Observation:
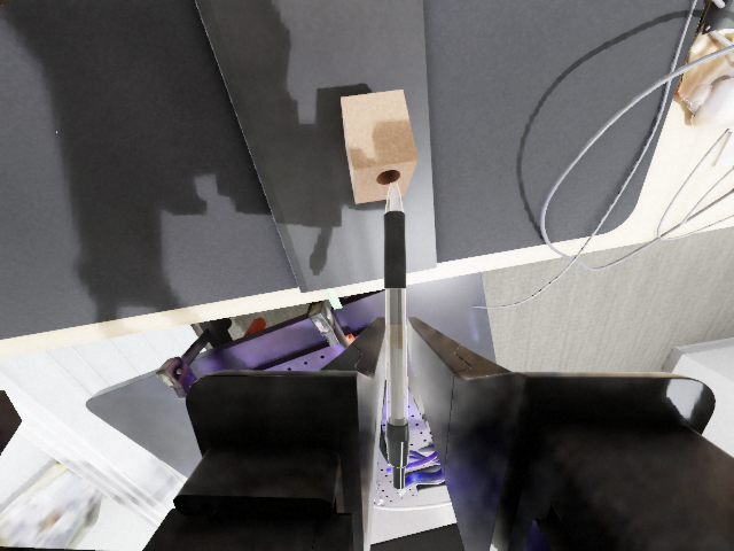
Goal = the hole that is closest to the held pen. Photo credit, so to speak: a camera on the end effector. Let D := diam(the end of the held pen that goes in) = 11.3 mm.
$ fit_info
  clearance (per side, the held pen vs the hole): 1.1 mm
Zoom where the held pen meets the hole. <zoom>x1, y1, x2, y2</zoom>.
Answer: <zoom>330, 130, 460, 260</zoom>
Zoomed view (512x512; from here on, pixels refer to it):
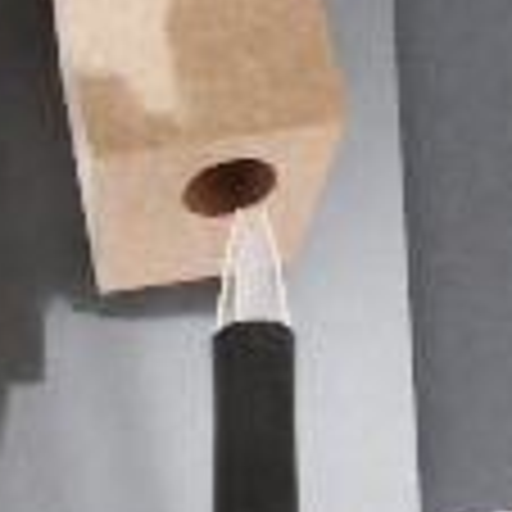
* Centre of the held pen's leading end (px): (250, 211)
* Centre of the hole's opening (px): (229, 189)
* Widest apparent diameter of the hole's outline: 100 px
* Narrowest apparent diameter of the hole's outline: 54 px
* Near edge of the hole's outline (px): (223, 161)
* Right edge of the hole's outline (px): (278, 175)
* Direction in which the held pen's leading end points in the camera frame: [0.00, -0.99, 0.12]
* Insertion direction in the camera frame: [-0.17, -0.98, 0.14]
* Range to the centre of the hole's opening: 13.1 cm
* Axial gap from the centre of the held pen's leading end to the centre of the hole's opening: 6 mm
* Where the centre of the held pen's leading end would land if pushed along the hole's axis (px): (242, 169)

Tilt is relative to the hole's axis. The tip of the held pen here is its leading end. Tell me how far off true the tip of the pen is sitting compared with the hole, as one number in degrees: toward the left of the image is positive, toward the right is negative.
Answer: -10°

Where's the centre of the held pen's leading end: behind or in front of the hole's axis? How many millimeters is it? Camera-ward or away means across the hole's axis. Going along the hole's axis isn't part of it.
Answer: In front, 4 mm

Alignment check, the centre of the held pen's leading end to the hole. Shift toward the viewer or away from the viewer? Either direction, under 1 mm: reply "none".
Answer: Away

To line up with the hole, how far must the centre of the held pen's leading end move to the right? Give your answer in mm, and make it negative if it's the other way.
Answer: -2

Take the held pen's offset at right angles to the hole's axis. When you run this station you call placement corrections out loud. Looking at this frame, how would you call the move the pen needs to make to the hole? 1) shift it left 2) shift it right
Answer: 1
